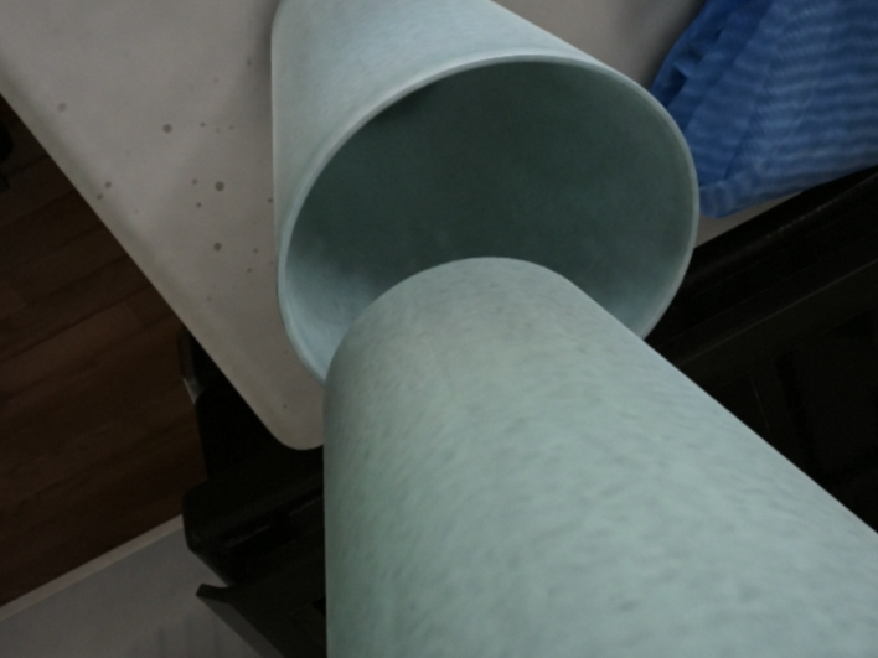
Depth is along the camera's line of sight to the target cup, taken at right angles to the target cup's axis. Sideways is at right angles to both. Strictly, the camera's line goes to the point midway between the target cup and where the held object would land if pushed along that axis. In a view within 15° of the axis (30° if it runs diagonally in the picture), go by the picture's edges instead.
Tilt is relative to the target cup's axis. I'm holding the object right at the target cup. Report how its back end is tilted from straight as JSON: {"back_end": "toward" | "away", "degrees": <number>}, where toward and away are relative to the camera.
{"back_end": "toward", "degrees": 6}
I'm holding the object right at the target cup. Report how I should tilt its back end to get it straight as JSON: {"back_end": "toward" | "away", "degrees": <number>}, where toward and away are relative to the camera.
{"back_end": "away", "degrees": 6}
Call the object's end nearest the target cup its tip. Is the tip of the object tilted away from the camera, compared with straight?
Yes
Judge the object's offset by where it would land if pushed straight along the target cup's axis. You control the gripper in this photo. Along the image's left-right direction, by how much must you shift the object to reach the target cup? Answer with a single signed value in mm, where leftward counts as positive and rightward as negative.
-16 mm
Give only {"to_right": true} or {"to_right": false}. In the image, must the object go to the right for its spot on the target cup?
{"to_right": true}
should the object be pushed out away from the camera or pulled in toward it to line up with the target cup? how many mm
pulled in toward the camera, 6 mm
